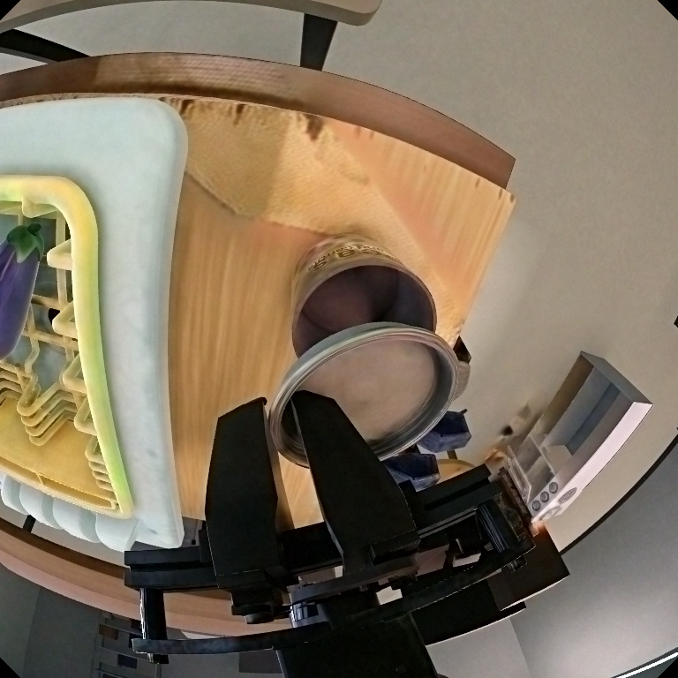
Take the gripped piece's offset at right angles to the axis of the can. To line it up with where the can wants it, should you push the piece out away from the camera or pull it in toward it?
Pull in
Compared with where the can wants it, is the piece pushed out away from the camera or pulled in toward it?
Pushed out
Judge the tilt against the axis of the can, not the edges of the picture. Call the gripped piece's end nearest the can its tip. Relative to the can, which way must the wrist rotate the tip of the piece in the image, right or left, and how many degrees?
Right, 7 degrees
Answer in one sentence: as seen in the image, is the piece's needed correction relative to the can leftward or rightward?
Its needed correction is rightward.
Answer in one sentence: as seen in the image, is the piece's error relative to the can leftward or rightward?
Its error is leftward.
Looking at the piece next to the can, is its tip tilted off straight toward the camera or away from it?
Its tip is tilted off toward the camera.
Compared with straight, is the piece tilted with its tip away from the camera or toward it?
It's tilted with its tip toward the camera.
